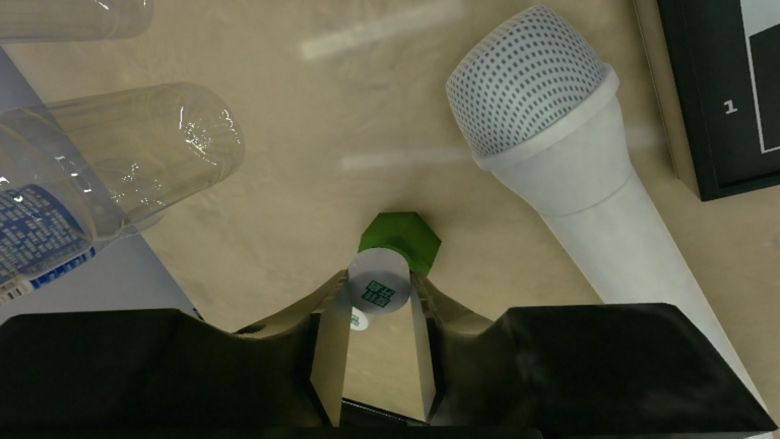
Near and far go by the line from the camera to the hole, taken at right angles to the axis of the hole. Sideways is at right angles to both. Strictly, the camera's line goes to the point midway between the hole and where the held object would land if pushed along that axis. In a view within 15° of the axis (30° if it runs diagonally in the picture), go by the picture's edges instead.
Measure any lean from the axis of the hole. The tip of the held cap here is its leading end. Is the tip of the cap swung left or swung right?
It's swung left.

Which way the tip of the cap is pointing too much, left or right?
It points too much to the left.

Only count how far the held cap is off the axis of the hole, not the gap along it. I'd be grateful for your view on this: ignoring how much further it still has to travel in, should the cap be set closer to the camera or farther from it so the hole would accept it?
farther

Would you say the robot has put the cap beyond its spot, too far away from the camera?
No

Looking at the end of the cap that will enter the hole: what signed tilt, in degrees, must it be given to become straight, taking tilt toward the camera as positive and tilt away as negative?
9°

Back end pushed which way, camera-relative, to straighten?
Away from the camera.
